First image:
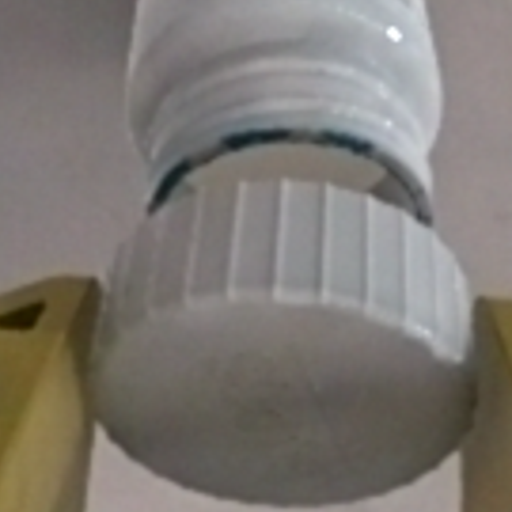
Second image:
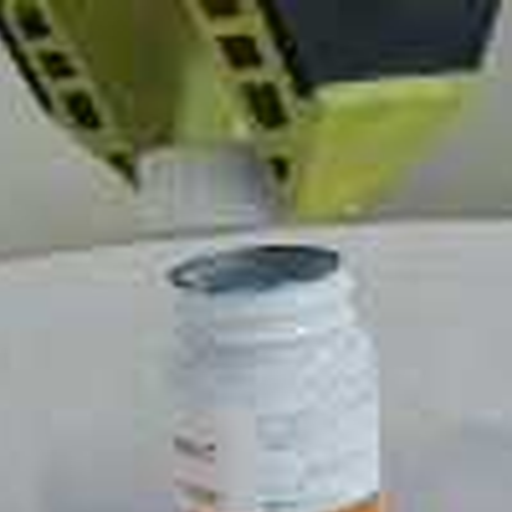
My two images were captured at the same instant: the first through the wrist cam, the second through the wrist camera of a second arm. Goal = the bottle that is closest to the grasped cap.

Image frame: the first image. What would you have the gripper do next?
Swing the grasped cap's tail end 5 degrees to the right and 4 degrees away from the viewer, pivoting on its leading end. Then push it straight on.
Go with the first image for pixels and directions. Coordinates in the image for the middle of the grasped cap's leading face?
x=286, y=310
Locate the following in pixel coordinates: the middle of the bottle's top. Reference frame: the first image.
x=288, y=234
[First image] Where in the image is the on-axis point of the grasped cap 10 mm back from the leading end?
x=282, y=380
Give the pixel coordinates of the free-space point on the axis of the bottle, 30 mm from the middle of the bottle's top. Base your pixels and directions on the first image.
x=298, y=452
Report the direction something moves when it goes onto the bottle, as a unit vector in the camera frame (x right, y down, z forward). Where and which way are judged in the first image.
[-0.05, -0.71, 0.70]
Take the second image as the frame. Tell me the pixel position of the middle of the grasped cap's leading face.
x=251, y=212
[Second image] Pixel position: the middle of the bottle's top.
x=257, y=265
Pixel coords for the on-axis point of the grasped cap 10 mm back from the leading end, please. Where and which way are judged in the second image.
x=247, y=167
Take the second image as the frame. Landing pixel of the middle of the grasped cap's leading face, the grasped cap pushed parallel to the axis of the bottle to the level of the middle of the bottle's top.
x=256, y=264
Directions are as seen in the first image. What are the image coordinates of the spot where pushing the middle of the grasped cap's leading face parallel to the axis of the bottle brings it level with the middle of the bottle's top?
x=283, y=232
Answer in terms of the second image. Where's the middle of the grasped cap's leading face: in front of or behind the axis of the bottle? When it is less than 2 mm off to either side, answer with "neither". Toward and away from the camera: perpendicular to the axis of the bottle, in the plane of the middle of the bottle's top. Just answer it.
neither
